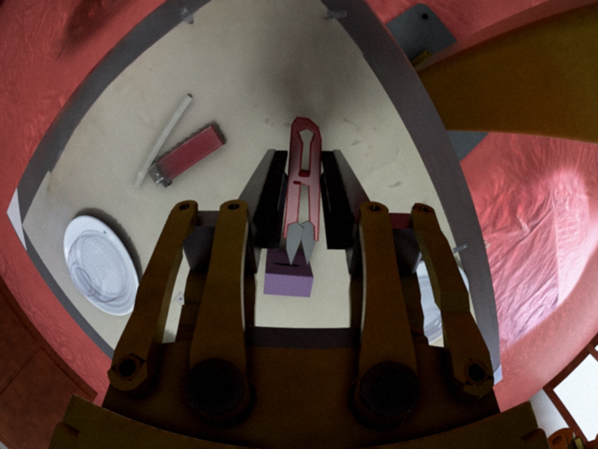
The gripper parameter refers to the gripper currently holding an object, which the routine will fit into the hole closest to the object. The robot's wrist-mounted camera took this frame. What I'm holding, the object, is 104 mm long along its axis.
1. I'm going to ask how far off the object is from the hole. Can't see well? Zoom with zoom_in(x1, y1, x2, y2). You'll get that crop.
zoom_in(210, 180, 390, 360)
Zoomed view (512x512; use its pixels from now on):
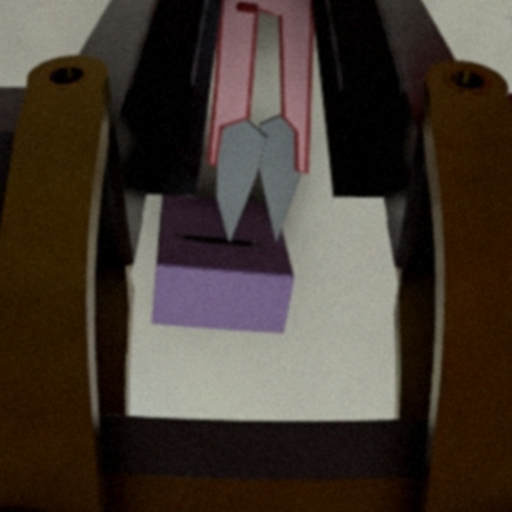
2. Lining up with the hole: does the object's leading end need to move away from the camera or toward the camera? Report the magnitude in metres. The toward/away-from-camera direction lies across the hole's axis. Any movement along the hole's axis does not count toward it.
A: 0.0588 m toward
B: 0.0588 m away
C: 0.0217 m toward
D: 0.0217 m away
D
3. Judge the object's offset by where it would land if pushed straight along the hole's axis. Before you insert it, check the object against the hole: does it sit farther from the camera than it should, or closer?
Closer
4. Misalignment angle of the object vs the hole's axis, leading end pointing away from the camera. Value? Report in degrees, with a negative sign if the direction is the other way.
9
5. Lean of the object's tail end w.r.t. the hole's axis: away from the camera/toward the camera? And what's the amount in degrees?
toward, 9 degrees
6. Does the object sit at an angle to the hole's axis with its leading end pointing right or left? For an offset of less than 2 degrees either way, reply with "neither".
right
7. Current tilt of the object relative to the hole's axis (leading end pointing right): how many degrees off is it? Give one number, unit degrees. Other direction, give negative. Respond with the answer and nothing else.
4
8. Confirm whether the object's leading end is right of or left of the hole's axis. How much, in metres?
right, 0.0094 m
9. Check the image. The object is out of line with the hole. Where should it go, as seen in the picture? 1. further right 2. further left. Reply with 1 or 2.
2
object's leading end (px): [252, 242]
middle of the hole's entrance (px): [218, 240]
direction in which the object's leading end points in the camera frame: [-0.05, 0.89, 0.46]
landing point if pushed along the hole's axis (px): [246, 283]
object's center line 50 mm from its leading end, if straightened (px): [280, 55]
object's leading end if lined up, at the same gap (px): [223, 202]
